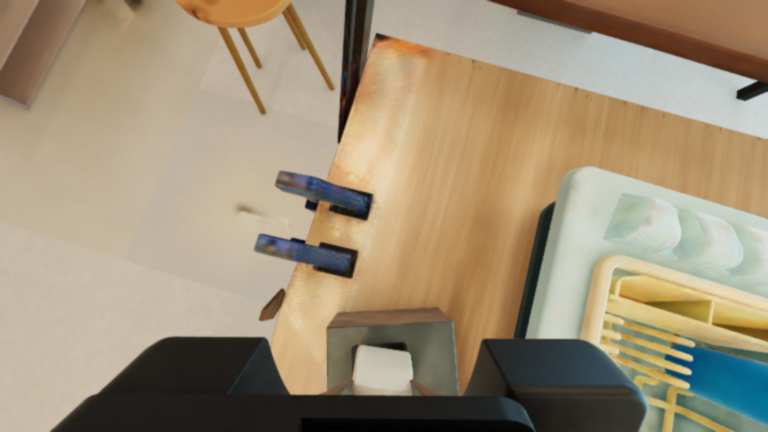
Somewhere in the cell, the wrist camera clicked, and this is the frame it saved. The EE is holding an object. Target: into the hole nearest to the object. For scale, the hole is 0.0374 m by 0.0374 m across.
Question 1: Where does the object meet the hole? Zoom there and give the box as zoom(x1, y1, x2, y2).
zoom(300, 312, 420, 432)
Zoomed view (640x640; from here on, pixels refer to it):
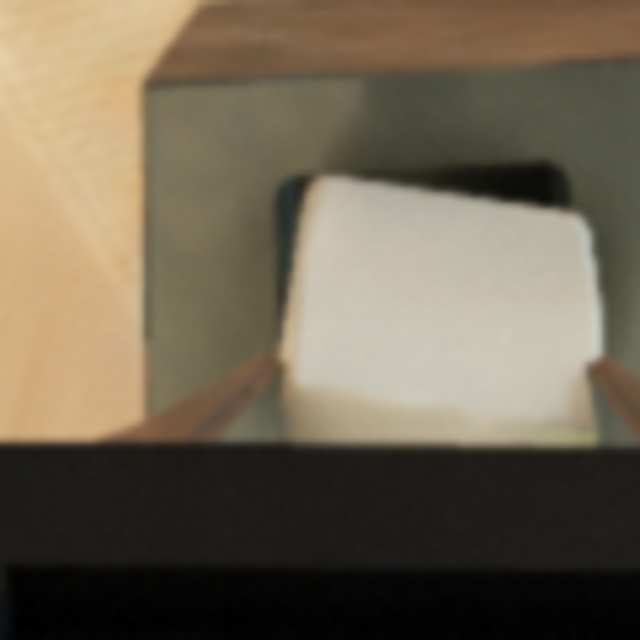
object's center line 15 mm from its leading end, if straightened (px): x=429, y=406
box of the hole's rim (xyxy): [273, 160, 585, 498]
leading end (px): x=429, y=347

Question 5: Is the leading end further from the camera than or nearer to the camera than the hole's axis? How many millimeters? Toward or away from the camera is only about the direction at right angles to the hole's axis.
0.8 mm further
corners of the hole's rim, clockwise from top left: x=273, y=176, x=568, y=160, x=585, y=480, x=282, y=498
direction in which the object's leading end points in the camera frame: [0.00, 0.21, 0.98]

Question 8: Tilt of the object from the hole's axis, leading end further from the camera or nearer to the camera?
further

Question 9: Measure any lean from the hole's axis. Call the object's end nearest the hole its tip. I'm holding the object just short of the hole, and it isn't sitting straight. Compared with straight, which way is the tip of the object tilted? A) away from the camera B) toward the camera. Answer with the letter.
A
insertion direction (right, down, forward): [-0.02, 0.15, 0.99]
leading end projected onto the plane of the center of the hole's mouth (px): x=429, y=332
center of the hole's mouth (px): x=427, y=326

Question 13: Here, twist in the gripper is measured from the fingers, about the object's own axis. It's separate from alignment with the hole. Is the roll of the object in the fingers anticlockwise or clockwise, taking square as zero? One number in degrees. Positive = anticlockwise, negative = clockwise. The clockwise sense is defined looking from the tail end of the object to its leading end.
-8

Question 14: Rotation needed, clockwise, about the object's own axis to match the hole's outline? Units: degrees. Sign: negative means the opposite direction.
-11

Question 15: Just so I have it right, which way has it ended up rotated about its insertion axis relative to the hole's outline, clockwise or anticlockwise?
Clockwise

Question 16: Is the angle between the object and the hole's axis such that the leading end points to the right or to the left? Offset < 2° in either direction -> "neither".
neither
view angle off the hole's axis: 22°
